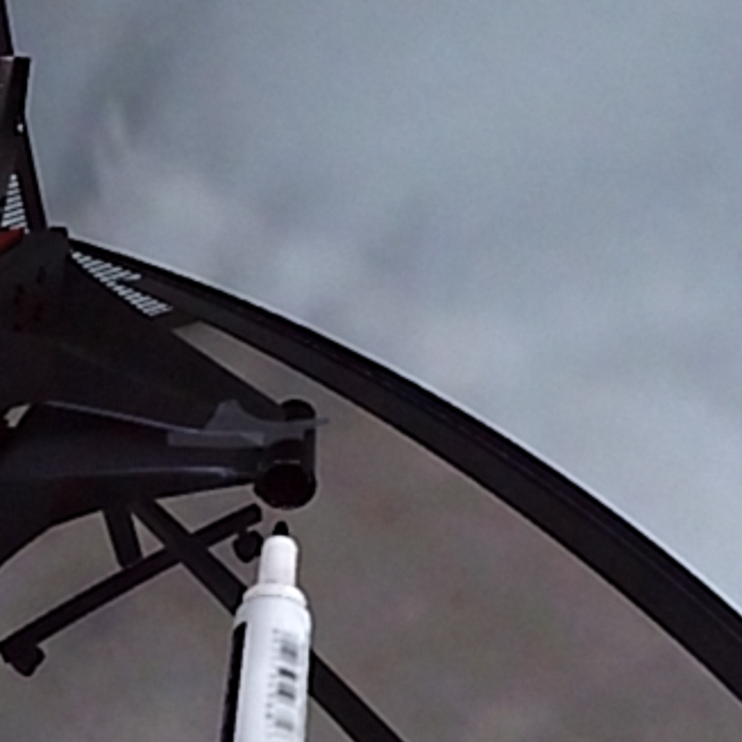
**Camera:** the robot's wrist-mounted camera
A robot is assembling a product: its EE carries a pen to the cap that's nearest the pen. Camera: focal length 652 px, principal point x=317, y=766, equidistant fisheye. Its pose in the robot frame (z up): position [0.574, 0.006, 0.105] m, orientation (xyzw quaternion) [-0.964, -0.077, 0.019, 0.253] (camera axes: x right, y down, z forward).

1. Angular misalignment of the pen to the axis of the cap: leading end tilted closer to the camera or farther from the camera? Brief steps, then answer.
Leading end at x=281, y=522
50 mm back along its center line: x=263, y=721
If it were straight, that would be at x=261, y=694
The difference has a component of 29.2 px farther from the camera
At about 3.45 px/mm, that's 29.2 / 3.45 = 8.5 mm
Its tail end leans asin(8.5 / 50) = 10° that way, so its leading end points closer to the camera
Final answer: Closer

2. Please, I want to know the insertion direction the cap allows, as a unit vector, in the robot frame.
[-0.13, 0.99, -0.06]

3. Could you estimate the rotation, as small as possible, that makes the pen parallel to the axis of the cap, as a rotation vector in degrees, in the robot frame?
[-10, -1, 0]

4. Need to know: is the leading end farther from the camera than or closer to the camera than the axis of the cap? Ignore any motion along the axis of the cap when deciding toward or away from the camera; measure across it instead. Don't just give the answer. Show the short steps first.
Leading end at x=281, y=522, cap at x=285, y=485
Gap along the axis ≈ 10.3 mm
Pushed straight in, it lands at x=285, y=496
Its miss has a component of 11.3 px farther from the camera
Scale that way ≈ 3.5 px/mm
Offset = 11.3 / 3.5 = 3.2 mm
Final answer: Farther
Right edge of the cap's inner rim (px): x=311, y=488
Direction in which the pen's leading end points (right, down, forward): [0.04, -0.92, 0.39]
